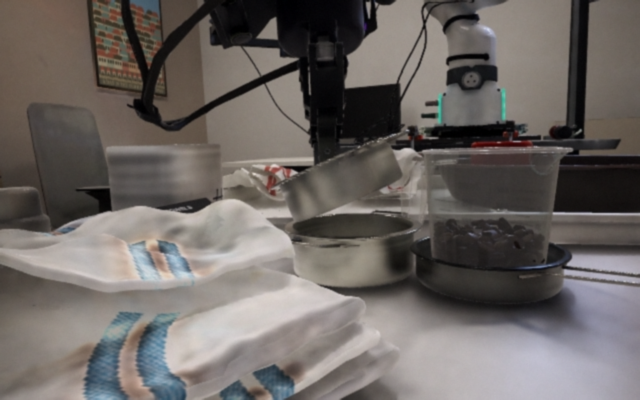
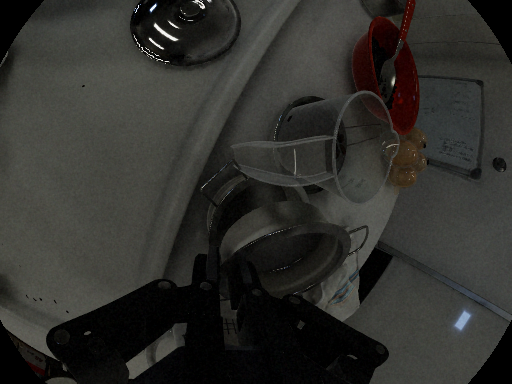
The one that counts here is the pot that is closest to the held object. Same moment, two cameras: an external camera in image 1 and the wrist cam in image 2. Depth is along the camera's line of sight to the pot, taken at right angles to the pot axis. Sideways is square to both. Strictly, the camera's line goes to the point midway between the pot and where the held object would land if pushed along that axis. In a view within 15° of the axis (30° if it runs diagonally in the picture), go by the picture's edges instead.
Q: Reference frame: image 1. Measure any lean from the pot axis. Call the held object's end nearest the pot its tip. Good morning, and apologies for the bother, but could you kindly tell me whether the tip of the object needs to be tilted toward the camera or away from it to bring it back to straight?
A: Away
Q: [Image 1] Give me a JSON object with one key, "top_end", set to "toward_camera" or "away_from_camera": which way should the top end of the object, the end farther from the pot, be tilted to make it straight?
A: {"top_end": "toward_camera"}
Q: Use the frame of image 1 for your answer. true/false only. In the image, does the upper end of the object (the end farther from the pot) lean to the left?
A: true
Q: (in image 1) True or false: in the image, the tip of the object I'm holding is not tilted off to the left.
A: True
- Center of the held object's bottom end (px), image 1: (348, 199)
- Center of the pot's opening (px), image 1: (352, 223)
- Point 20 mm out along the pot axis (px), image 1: (351, 196)
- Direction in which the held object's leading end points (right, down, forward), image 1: [0.39, 0.92, 0.03]
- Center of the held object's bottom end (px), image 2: (275, 242)
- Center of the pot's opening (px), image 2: (266, 230)
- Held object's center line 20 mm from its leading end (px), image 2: (283, 263)
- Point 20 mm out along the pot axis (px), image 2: (278, 241)
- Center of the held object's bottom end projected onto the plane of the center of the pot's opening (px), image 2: (264, 232)
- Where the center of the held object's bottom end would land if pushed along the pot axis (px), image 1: (349, 223)
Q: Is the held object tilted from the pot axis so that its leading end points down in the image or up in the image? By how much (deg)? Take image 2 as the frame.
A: 21 degrees up
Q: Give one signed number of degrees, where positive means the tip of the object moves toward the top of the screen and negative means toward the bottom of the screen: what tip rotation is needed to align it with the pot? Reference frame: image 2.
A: -21
